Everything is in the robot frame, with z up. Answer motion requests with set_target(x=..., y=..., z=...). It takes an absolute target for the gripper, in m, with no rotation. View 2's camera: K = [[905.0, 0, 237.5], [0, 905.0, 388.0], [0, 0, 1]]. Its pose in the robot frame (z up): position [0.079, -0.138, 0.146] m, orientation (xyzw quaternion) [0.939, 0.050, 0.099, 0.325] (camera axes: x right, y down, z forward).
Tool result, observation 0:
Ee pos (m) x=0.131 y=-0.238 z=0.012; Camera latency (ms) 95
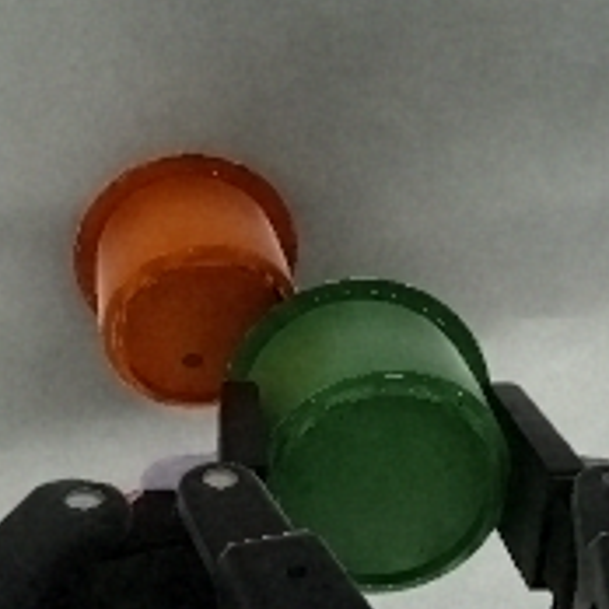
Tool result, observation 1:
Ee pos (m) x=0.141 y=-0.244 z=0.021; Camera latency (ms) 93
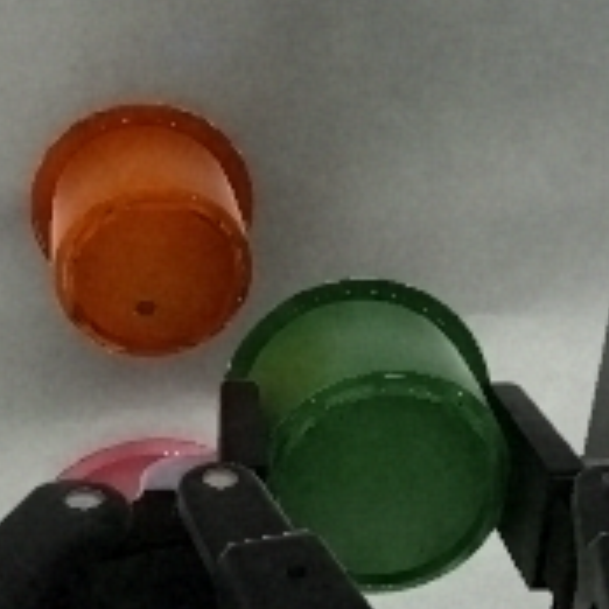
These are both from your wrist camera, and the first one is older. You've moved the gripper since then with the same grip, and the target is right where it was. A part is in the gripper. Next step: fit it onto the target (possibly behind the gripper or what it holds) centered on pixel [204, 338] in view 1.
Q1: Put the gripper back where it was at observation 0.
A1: set_target(x=0.131, y=-0.238, z=0.012)
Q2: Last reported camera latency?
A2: 93 ms
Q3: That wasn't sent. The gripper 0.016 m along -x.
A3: set_target(x=0.125, y=-0.244, z=0.021)
